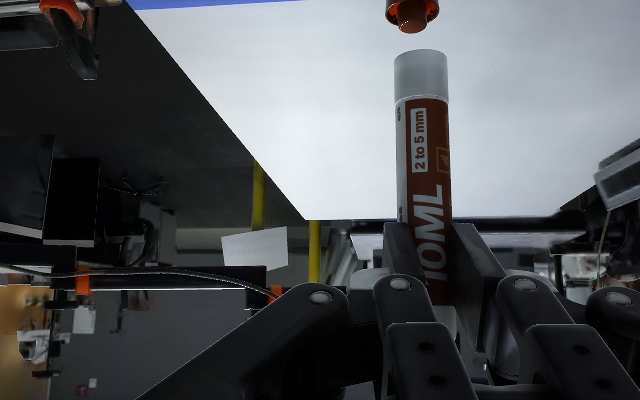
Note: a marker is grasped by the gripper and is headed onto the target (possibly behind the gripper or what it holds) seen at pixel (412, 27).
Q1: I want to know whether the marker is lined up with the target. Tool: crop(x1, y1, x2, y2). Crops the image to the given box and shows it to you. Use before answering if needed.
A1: crop(340, 0, 530, 190)
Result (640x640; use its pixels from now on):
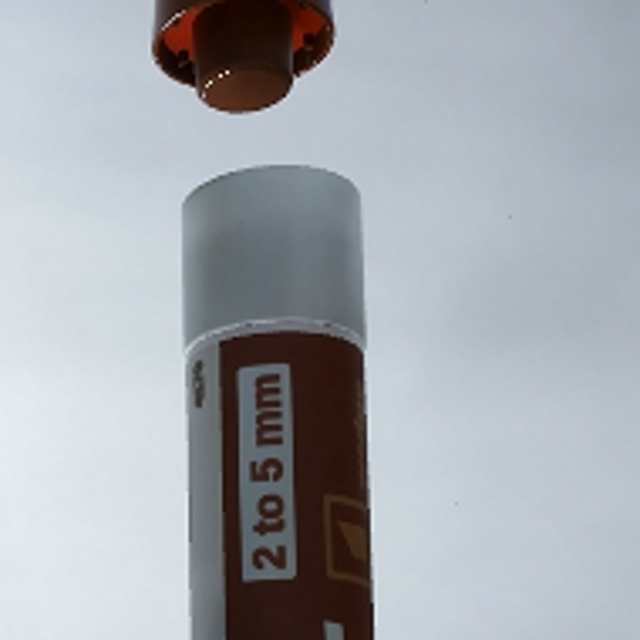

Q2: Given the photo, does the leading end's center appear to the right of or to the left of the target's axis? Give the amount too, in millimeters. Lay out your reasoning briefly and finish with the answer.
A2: Leading end at (270, 204), target at (244, 92)
Gap along the axis ≈ 14.5 mm
Pushed straight on, it lands at (264, 72)
Its miss has a component of 20.9 px to the right
Scale that way ≈ 9.89 px/mm
Offset = 20.9 / 9.89 = 2.1 mm
So: right, 2.1 mm

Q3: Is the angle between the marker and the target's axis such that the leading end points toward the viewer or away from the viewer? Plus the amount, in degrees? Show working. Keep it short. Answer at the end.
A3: If it were straight, the marker would be seen about 64° from end-on
It's seen about 65° from end-on
Its tail end leans 65 - 64 = 1° away from the viewer, so its leading end points toward the viewer
So: toward, 1°

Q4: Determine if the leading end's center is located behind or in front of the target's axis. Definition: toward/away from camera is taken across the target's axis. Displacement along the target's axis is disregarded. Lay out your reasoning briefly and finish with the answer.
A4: Leading end at (270, 204), target at (244, 92)
Gap along the axis ≈ 14.5 mm
Pushed straight on, it lands at (264, 72)
Its miss has a component of 18.0 px toward the viewer
Scale that way ≈ 5.0 px/mm
Offset = 18.0 / 5.0 = 3.6 mm
So: in front

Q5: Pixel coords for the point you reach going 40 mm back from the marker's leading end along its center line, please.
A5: (280, 591)

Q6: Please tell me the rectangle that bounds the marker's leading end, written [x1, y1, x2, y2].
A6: [181, 163, 361, 241]

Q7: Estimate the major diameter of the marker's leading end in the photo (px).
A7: 180 px

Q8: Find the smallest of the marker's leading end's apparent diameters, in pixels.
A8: 77 px

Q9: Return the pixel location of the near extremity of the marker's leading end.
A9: (269, 163)

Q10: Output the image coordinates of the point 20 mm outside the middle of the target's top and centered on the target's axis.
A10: (251, 271)

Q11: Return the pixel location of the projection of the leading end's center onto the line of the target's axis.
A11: (249, 221)
